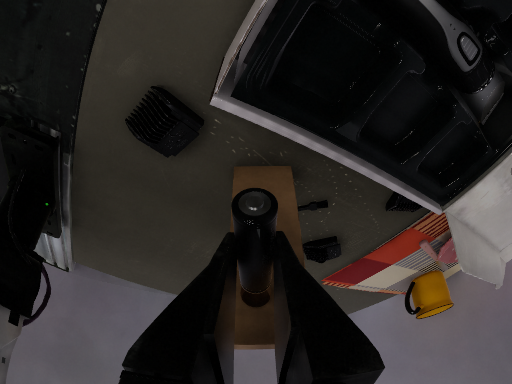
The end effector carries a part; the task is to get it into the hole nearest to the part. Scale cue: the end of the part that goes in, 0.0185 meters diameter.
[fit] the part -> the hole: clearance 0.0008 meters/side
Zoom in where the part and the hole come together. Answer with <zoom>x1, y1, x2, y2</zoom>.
<zoom>180, 200, 330, 350</zoom>
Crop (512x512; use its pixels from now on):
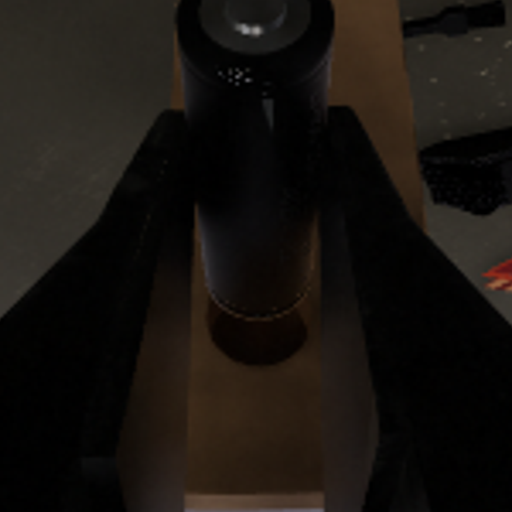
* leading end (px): (258, 273)
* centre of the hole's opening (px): (259, 316)
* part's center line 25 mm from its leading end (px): (257, 201)
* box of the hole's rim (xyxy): [206, 267, 311, 366]
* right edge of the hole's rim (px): (313, 315)
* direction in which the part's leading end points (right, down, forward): [0.01, 0.71, 0.71]
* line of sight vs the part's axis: 25.8 deg
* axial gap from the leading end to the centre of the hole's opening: 17.6 mm
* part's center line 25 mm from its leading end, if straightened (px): (257, 211)
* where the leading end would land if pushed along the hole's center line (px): (258, 307)
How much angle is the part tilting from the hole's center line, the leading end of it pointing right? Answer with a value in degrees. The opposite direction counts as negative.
0.1
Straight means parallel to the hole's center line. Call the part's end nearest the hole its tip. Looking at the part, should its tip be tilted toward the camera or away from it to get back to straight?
away
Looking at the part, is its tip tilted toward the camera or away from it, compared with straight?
toward
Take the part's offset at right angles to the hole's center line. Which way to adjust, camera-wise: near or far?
Near.
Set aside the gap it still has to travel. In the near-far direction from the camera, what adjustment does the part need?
Move it nearer the camera.
